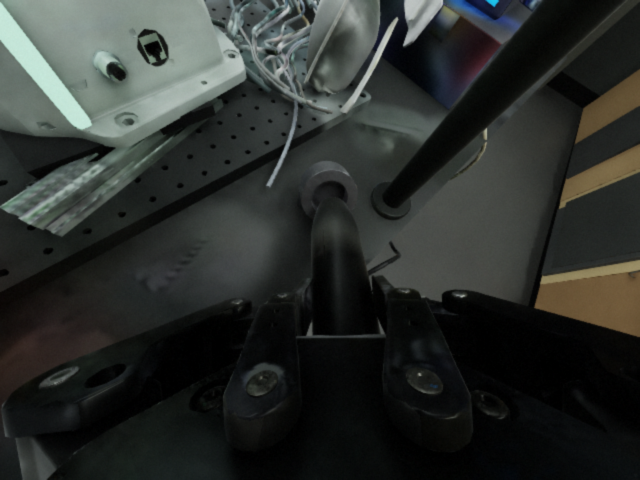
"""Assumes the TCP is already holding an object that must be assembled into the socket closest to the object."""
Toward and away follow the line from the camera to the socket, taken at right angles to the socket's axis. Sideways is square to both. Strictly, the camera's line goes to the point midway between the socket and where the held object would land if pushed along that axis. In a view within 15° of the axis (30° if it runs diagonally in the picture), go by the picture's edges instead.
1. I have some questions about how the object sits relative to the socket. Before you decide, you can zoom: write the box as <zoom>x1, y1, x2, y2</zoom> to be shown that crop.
<zoom>280, 140, 510, 370</zoom>
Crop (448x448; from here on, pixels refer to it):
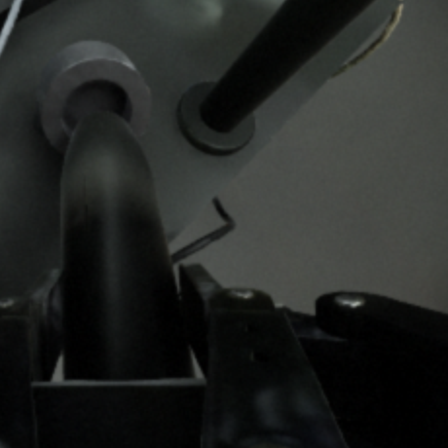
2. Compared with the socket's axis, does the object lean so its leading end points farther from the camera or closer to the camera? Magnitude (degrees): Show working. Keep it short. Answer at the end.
If it were straight, the object would be seen about 29° from end-on
It's seen about 43° from end-on
Its tail end leans 43 - 29 = 14° farther from the camera, so its leading end points closer to the camera
Answer: closer, 14°
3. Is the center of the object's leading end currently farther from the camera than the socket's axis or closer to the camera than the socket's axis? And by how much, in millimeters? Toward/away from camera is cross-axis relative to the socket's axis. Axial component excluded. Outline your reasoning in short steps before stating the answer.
Leading end at [100, 130], socket at [96, 114]
Gap along the axis ≈ 4.7 mm
Pushed straight in, it lands at [99, 125]
Its miss has a component of 11.0 px farther from the camera
Scale that way ≈ 1.9 px/mm
Offset = 11.0 / 1.9 = 5.8 mm
Answer: farther, 5.8 mm
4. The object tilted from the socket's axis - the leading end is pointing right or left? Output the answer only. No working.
right
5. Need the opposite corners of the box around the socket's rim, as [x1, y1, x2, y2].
[60, 79, 131, 146]
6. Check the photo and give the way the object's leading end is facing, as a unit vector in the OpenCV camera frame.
[-0.04, -0.79, 0.61]
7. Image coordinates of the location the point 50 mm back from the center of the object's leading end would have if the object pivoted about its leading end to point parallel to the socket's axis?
[125, 192]
